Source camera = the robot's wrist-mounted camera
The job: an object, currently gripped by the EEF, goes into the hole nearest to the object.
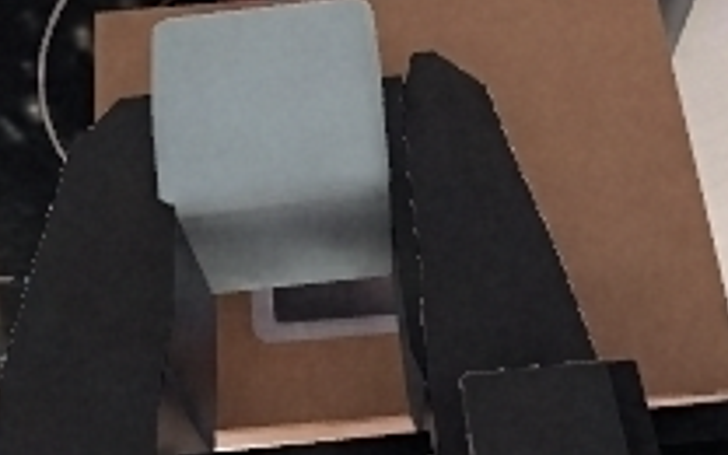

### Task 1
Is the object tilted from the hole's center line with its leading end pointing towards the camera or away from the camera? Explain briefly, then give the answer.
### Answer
Leading end at (289, 196)
20 mm back along its center line: (270, 116)
If it were straight, that would be at (282, 139)
The difference has a component of 24.2 px away from the camera
At about 8.82 px/mm, that's 24.2 / 8.82 = 2.7 mm
Its back end leans asin(2.7 / 20) = 8° that way, so its leading end points towards the camera
So: Towards

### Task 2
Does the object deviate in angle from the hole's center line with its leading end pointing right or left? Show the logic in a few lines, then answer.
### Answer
Leading end at (289, 196)
20 mm back along its center line: (270, 116)
If it were straight, that would be at (282, 139)
The difference has a component of 11.9 px left
At about 9.44 px/mm, that's 11.9 / 9.44 = 1.3 mm
Its back end leans asin(1.3 / 20) = 4° that way, so its leading end points right
So: Right

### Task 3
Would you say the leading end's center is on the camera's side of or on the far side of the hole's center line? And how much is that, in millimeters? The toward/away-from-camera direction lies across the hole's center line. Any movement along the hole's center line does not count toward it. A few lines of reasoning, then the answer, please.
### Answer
Leading end at (289, 196), hole at (358, 223)
Gap along the axis ≈ 27.2 mm
Pushed straight in, it lands at (296, 252)
Its miss has a component of 27.9 px towards the camera
Scale that way ≈ 6.64 px/mm
Offset = 27.9 / 6.64 = 4.2 mm
So: Camera's side, 4.2 mm

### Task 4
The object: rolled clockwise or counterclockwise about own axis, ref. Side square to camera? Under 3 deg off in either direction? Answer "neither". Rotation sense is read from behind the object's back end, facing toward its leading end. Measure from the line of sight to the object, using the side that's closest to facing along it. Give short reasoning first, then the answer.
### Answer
Across its leading end, its midline runs from (192, 207) to (387, 185)
Square to the camera, that would run from (193, 219) to (385, 173)
So it's rolled about 8° clockwise
So: Clockwise
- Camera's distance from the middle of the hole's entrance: 15.9 cm
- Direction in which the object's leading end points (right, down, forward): [0.10, 0.51, 0.86]
